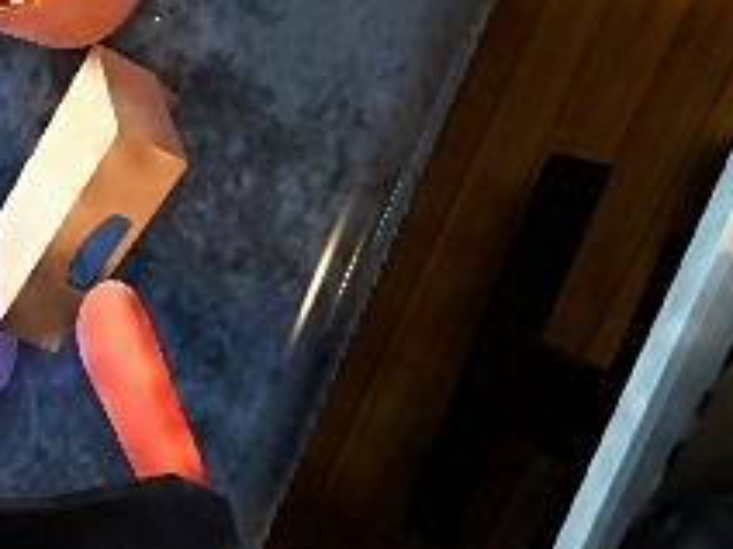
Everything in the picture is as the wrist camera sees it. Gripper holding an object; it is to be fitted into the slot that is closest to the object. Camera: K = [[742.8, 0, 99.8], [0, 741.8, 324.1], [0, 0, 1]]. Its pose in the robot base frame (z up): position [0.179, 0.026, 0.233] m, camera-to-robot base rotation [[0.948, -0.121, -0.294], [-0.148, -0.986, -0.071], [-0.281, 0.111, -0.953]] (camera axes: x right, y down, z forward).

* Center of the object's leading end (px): (95, 300)
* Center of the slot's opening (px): (94, 252)
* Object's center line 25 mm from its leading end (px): (120, 357)
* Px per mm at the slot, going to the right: 3.6
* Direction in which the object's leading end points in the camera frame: [-0.24, -0.56, 0.79]
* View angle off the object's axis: 36°
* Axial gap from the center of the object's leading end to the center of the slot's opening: 20.1 mm
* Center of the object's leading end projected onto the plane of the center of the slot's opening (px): (88, 254)
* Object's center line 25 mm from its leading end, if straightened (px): (105, 368)

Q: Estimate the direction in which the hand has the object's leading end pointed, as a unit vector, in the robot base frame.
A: [-0.40, 0.53, -0.75]

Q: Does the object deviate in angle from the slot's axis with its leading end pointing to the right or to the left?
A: Left

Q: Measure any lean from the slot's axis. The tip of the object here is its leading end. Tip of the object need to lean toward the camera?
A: Yes

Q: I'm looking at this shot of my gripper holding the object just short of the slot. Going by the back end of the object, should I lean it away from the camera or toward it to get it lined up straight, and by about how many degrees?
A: Away from the camera, 5°

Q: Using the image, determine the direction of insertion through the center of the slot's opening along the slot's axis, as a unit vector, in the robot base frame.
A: [-0.23, 0.62, -0.75]

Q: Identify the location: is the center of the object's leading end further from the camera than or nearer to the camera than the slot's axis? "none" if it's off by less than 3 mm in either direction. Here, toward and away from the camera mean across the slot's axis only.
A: none
